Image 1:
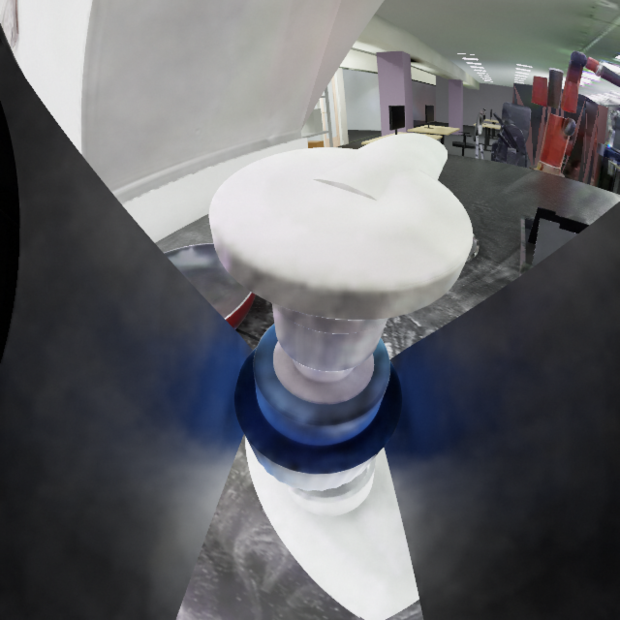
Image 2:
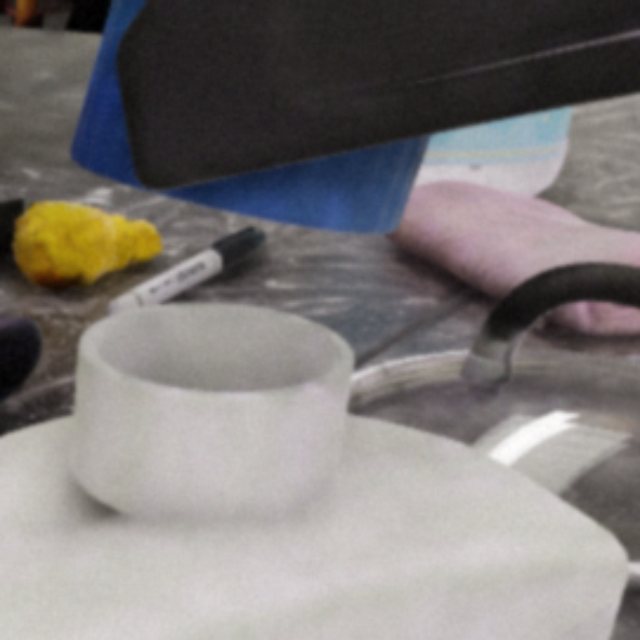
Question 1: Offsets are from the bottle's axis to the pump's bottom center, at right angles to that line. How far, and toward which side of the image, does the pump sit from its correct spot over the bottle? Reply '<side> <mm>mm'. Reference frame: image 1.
left 2mm

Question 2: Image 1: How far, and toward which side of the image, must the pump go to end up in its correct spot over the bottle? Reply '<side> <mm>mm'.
right 2mm

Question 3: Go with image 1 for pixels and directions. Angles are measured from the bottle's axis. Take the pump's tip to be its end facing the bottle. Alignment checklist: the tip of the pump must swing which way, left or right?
right

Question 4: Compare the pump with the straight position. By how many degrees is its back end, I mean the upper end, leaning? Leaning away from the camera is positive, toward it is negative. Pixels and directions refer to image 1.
-12.9°

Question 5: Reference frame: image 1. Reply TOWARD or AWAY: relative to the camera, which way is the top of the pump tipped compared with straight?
TOWARD

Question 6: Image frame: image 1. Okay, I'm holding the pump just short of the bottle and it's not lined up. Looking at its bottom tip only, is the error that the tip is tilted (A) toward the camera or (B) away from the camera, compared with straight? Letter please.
B
